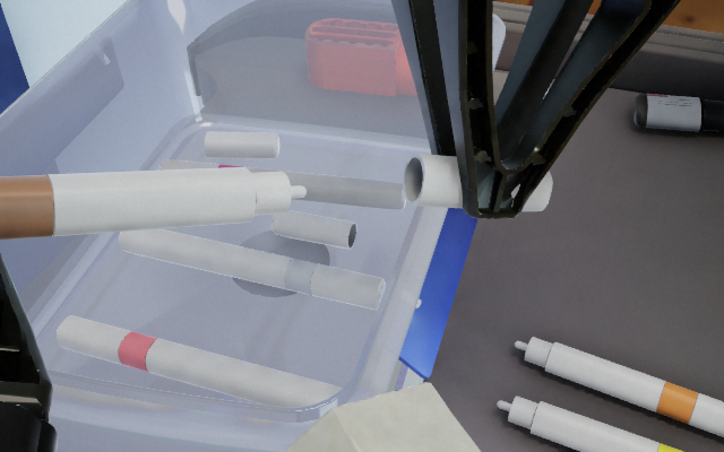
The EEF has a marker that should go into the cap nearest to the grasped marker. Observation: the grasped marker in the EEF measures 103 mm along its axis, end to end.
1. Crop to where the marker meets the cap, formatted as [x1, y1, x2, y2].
[40, 0, 460, 420]
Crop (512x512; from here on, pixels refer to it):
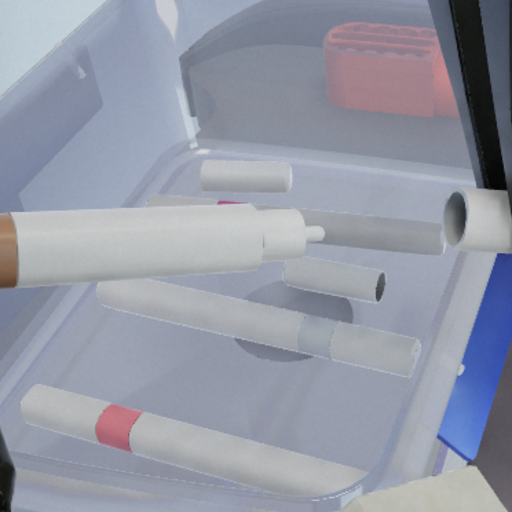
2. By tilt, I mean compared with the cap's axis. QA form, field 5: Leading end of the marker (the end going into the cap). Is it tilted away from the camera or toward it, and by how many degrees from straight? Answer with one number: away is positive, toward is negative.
8°
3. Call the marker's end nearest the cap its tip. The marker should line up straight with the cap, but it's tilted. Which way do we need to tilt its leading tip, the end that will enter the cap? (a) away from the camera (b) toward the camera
b
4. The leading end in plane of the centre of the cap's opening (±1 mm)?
No
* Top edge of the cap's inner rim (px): [456, 191]
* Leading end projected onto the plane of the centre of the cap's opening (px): [440, 240]
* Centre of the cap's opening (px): [454, 218]
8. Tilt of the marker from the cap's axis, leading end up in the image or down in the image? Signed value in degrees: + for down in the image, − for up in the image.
-6
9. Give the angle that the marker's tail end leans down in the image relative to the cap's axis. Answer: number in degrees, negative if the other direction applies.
6
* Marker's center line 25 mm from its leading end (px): [205, 239]
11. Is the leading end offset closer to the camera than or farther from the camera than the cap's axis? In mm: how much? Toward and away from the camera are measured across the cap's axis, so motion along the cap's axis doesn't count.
7 mm farther
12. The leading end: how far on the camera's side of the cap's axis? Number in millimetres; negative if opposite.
-7
